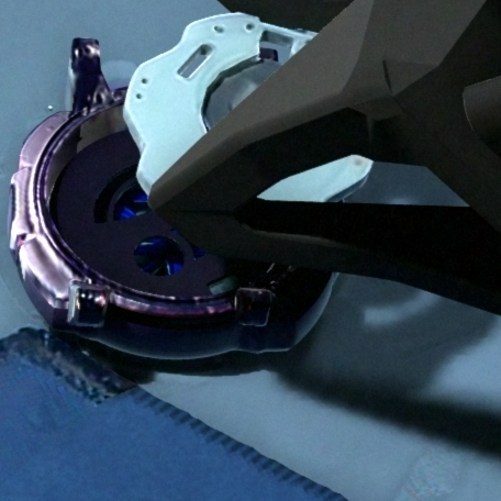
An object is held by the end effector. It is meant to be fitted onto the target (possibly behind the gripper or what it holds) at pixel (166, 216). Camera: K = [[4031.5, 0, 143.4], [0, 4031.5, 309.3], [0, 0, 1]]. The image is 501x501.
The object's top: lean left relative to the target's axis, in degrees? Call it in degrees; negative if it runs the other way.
-1
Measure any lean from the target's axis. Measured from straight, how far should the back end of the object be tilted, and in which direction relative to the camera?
9°, away from the camera
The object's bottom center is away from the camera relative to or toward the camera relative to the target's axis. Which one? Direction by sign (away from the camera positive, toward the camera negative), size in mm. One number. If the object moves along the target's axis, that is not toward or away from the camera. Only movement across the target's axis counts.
-8
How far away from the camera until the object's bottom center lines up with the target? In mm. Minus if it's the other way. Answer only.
8
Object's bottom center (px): (249, 132)
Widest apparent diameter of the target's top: 236 px
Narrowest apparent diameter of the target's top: 181 px
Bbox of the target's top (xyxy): [48, 126, 284, 309]
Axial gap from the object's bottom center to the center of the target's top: 33 mm
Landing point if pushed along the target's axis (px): (226, 267)
